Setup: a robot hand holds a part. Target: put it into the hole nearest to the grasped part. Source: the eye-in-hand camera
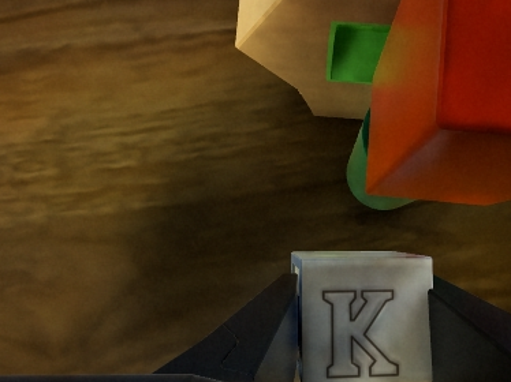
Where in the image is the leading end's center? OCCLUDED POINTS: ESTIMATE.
(353, 253)

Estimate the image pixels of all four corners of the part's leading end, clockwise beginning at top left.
(291, 251), (392, 250), (433, 256), (300, 257)

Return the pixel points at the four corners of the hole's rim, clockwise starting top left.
(335, 23), (475, 33), (435, 87), (330, 79)

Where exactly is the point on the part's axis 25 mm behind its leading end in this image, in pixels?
(353, 351)

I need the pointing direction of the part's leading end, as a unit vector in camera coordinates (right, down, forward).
[0.00, -1.00, 0.02]

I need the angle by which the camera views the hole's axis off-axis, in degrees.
65.1 degrees

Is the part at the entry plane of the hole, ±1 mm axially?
no

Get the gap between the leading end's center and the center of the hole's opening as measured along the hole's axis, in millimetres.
51.3 mm

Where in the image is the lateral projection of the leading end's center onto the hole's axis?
(377, 255)

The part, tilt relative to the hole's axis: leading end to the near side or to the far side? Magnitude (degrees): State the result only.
near side, 2.9 degrees

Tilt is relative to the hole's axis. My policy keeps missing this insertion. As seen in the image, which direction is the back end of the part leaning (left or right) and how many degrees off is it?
Right, 4.6 degrees

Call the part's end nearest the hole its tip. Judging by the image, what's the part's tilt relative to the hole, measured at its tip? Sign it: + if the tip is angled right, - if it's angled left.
-4.6°

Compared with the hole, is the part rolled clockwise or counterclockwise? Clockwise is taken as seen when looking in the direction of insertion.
clockwise

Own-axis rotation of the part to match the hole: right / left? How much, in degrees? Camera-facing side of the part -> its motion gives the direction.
left, 7.1 degrees

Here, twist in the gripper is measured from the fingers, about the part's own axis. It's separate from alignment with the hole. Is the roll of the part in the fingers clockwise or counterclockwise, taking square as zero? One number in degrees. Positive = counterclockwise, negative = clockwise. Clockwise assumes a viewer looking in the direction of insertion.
-6.6

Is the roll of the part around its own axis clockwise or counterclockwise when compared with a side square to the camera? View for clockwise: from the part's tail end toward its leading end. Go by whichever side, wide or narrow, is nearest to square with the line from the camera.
clockwise
